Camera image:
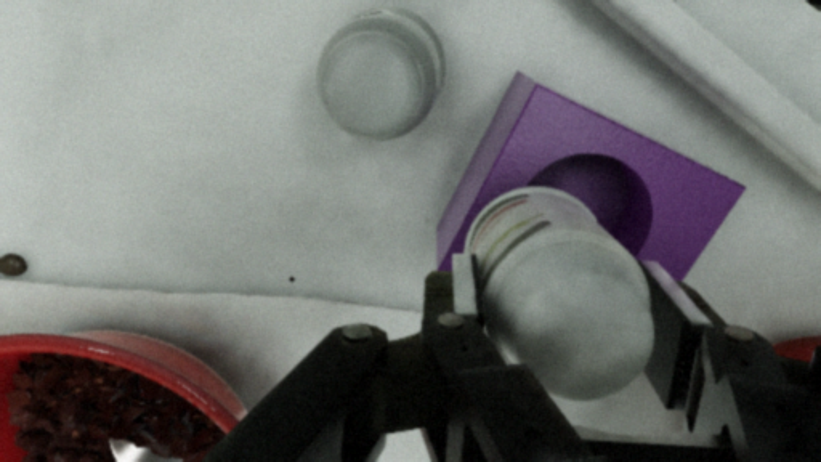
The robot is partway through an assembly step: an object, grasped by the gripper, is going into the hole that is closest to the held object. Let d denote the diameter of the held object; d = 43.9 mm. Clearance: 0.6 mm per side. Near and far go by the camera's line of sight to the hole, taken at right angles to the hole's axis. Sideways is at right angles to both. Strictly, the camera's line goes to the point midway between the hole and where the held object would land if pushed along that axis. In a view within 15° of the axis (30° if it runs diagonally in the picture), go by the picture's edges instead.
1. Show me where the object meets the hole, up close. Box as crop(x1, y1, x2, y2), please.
crop(340, 32, 770, 462)
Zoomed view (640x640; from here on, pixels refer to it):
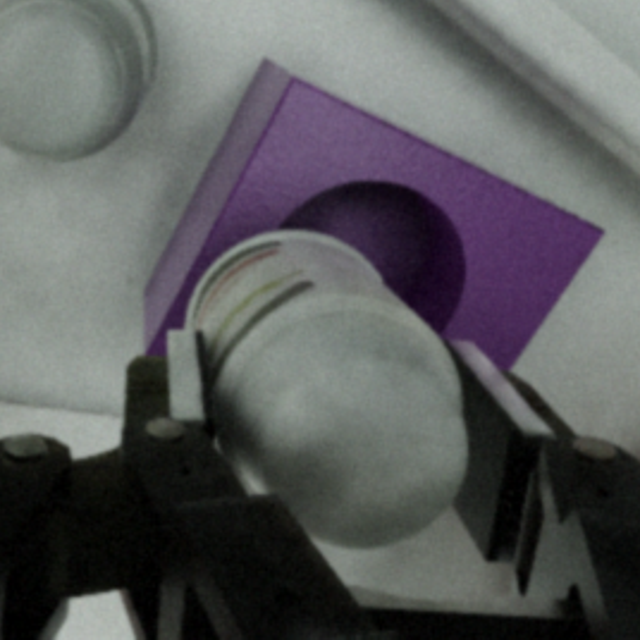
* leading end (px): [287, 330]
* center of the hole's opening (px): [361, 280]
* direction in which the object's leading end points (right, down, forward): [0.04, -0.22, 0.97]
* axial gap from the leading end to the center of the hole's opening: 0.0118 m
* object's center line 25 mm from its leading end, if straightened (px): [308, 380]
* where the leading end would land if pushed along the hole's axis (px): [279, 311]
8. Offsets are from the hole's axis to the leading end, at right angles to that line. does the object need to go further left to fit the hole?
no
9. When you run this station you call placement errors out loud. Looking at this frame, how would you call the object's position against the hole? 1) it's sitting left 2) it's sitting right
1
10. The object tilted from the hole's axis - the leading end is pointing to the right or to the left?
left
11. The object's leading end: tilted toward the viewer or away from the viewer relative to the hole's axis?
away
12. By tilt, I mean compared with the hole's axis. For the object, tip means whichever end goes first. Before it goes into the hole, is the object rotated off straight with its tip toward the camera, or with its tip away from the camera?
It's rotated with its tip away from the camera.
